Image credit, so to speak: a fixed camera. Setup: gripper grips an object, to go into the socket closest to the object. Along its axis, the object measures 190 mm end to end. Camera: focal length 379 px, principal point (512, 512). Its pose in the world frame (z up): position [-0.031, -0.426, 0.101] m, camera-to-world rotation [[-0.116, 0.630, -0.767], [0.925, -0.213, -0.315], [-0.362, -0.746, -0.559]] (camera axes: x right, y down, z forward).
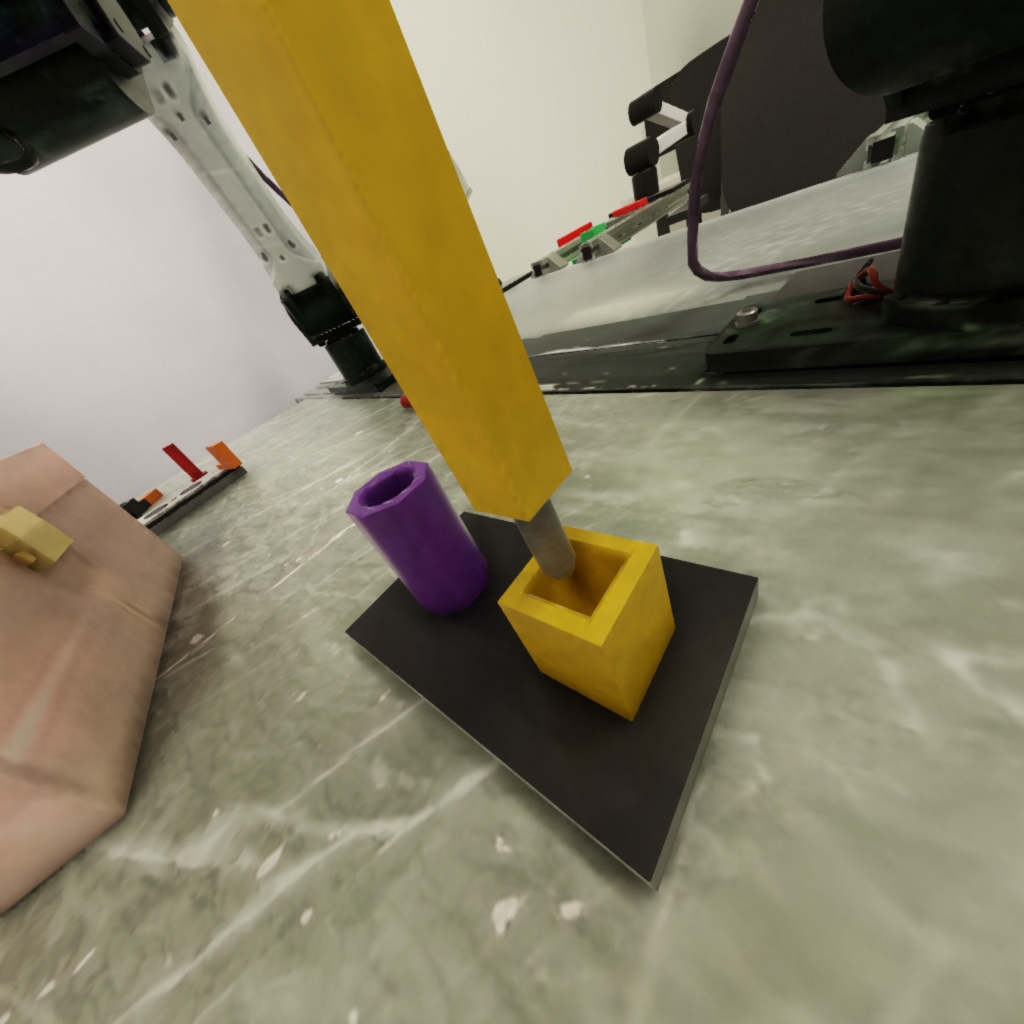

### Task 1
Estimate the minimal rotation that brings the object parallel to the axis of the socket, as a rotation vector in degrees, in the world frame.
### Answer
[-2, 0, 0]
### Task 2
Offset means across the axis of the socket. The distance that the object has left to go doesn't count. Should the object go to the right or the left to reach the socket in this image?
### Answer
The right
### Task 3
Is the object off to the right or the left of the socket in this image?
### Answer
The left
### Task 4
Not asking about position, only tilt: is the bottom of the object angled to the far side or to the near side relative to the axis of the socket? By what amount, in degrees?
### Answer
near side, 1 degree
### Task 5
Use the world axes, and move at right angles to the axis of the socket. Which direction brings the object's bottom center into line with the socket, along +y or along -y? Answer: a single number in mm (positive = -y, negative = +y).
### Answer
-2.6
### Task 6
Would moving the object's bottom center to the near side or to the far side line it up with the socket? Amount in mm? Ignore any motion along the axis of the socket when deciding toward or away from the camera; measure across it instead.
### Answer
near side, 1.2 mm
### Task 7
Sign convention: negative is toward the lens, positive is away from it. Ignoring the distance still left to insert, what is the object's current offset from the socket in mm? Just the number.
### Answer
1.2
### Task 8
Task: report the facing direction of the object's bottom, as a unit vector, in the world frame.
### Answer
[0.01, 0.04, -1.00]
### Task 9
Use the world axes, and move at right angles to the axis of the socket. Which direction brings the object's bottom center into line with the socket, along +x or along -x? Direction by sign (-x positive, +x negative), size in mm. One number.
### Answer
-0.5
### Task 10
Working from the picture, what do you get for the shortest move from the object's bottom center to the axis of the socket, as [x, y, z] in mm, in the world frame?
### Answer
[0.5, 2.6, 0.0]
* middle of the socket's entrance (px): (575, 573)
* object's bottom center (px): (562, 570)
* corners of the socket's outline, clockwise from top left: (563, 539), (628, 554), (590, 617), (523, 592)
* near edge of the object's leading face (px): (566, 580)
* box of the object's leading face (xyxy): [547, 558, 577, 582]
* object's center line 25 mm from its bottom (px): (516, 478)
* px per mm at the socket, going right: 4.7
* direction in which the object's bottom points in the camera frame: [0.40, 0.74, 0.54]
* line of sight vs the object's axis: 46 degrees
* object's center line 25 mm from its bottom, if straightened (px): (521, 478)
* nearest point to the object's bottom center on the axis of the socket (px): (573, 570)
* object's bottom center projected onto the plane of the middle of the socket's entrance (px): (563, 574)
